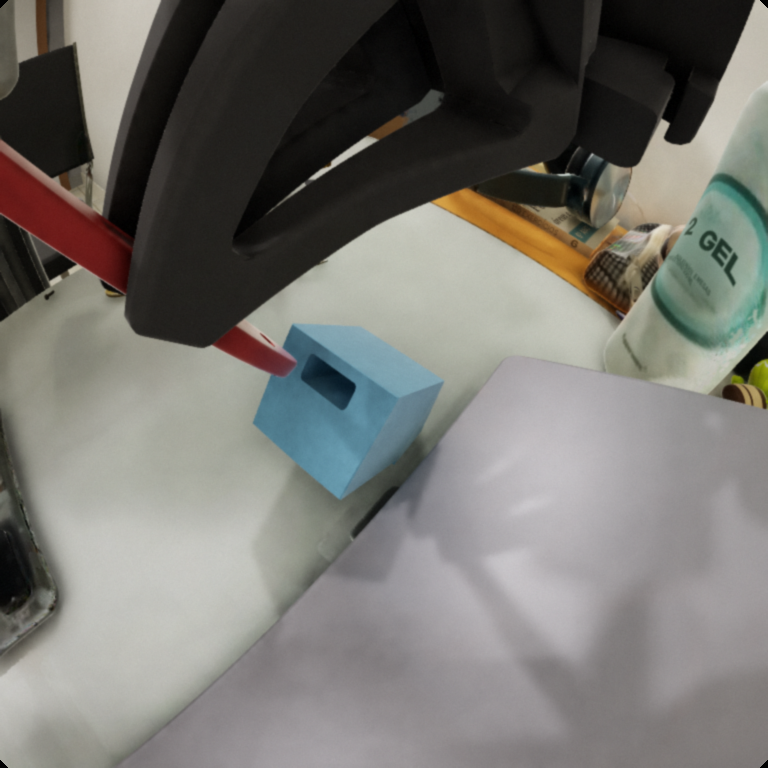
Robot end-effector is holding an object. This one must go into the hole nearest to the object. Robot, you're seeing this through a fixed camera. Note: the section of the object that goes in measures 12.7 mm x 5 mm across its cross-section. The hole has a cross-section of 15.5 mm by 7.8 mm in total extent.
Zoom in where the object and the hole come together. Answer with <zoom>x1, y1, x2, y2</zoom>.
<zoom>160, 270, 410, 520</zoom>
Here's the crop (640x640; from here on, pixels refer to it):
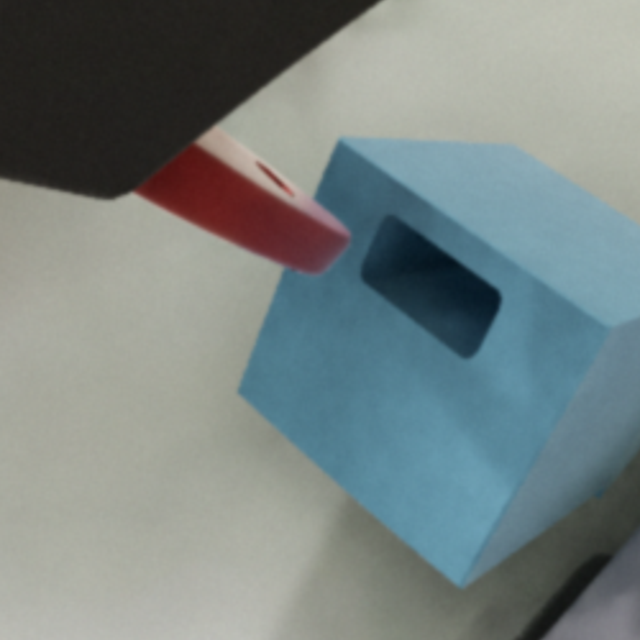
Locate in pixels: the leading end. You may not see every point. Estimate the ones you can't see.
(331, 249)
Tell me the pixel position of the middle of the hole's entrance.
(427, 285)
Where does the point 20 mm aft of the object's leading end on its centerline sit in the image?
(218, 179)
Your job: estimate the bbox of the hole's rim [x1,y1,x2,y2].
[356, 209, 506, 364]
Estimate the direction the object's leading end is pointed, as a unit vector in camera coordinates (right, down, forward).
[0.21, 0.23, 0.95]
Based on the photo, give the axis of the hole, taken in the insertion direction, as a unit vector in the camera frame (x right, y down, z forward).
[0.43, -0.11, 0.90]
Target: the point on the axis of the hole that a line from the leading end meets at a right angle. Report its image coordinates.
(392, 292)
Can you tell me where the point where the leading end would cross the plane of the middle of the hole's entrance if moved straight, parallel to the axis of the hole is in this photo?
(368, 244)
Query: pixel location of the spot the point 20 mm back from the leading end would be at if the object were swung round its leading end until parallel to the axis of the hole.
(170, 268)
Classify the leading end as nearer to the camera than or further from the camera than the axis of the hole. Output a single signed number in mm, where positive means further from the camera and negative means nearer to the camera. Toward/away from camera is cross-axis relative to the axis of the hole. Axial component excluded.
+6.4
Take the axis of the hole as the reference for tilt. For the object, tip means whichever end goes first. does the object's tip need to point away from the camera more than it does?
no
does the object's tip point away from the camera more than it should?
yes
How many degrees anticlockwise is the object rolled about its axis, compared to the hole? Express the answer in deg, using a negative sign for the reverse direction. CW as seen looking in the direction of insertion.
-7
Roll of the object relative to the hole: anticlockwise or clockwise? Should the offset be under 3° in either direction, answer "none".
Clockwise
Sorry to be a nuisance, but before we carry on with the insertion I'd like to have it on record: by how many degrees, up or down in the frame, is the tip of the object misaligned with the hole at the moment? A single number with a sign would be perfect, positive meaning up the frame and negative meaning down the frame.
-18°
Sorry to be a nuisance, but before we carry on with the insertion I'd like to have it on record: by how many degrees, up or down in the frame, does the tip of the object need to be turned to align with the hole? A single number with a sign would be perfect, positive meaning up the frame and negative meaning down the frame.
+18°
